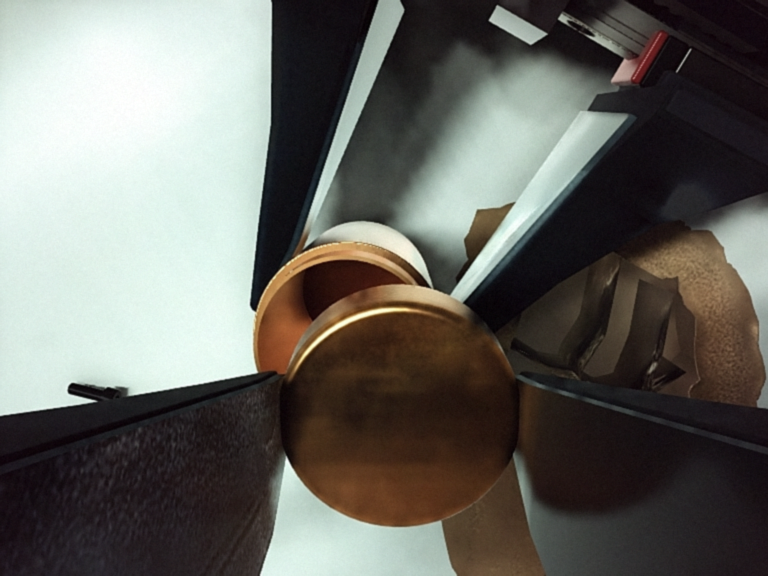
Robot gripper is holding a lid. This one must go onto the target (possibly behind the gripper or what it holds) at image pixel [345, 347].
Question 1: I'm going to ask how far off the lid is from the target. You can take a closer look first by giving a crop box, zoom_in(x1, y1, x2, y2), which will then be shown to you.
zoom_in(150, 146, 580, 576)
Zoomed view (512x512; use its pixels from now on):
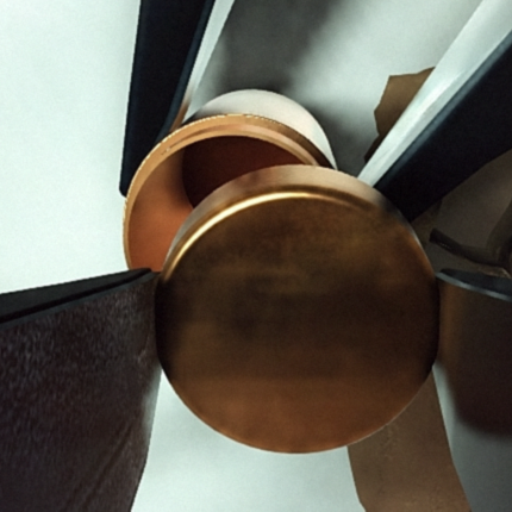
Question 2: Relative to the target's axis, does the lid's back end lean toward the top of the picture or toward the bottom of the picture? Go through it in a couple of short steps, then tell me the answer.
Leading end at (295, 293)
10 mm back along its center line: (297, 326)
If it were straight, that would be at (296, 319)
The difference has a component of 7.3 px toward the bottom of the picture
At about 8.41 px/mm, that's 7.3 / 8.41 = 0.9 mm
Its back end leans asin(0.9 / 10) = 5° that way, so its leading end points toward the top of the picture
Answer: down
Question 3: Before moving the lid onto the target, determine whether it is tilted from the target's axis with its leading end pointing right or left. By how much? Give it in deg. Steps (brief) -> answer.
Leading end at (295, 293)
10 mm back along its center line: (297, 326)
If it were straight, that would be at (296, 319)
The difference has a component of 1.2 px right
At about 8.78 px/mm, that's 1.2 / 8.78 = 0.1 mm
Its back end leans asin(0.1 / 10) = 1° that way, so its leading end points left
Answer: left, 1 deg
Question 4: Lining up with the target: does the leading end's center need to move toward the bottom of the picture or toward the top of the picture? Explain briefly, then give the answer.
Leading end at (295, 293), target at (233, 239)
Gap along the axis ≈ 10.8 mm
Pushed straight on, it lands at (295, 269)
Its miss has a component of 29.3 px toward the bottom of the picture
Scale that way ≈ 7.05 px/mm
Offset = 29.3 / 7.05 = 4.2 mm
Answer: up
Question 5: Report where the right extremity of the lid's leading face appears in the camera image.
(428, 293)
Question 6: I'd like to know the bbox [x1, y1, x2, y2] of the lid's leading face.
[163, 164, 428, 412]
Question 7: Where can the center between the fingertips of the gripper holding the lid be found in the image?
(295, 293)
